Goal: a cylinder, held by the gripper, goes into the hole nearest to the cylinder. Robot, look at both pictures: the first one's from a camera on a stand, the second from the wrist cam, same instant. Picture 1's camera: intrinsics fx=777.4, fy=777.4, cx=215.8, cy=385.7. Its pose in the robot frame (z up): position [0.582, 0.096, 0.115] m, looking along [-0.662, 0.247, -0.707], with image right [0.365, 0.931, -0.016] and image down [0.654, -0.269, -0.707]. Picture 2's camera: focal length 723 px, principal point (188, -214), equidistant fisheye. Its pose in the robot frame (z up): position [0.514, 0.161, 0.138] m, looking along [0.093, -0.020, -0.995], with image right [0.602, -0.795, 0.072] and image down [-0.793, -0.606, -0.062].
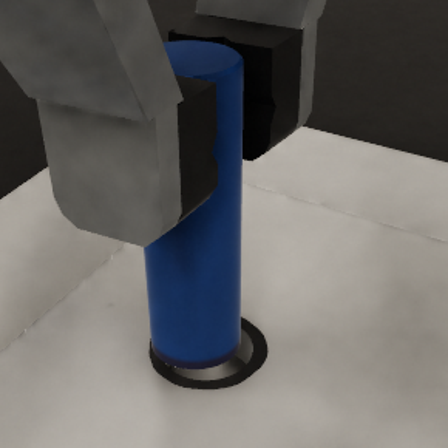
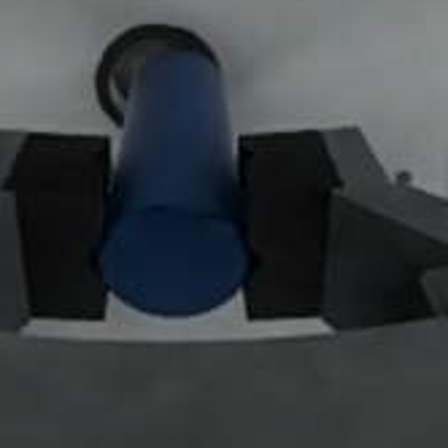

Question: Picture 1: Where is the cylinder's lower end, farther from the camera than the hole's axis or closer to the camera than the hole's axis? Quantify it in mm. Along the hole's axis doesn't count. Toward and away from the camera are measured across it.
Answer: closer, 2.4 mm

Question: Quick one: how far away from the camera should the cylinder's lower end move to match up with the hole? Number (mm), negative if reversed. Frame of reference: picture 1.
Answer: 2.4

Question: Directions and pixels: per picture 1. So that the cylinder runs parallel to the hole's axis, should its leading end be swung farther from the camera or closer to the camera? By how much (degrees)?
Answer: farther, 4.2°

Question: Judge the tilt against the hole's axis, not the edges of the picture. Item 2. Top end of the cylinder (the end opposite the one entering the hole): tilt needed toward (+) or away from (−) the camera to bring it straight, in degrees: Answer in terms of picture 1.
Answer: 4.2°

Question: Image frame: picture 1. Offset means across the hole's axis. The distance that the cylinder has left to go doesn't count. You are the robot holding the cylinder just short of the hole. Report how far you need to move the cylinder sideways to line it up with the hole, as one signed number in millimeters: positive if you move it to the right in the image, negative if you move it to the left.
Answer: +2.0 mm

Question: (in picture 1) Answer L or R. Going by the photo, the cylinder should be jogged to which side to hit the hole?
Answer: R

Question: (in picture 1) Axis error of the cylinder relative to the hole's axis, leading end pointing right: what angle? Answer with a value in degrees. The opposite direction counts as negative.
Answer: -1.0
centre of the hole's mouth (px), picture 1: (206, 348)
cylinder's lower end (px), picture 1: (195, 343)
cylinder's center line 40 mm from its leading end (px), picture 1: (190, 127)
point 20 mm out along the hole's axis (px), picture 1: (203, 259)
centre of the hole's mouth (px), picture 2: (159, 84)
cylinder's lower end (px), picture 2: (178, 92)
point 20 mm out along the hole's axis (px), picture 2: (164, 129)
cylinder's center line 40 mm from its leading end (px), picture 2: (175, 215)
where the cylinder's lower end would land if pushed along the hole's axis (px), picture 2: (177, 85)
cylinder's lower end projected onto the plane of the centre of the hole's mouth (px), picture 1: (196, 357)

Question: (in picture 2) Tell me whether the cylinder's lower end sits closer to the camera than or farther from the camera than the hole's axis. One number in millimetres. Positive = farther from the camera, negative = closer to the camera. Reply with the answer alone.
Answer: 0.6
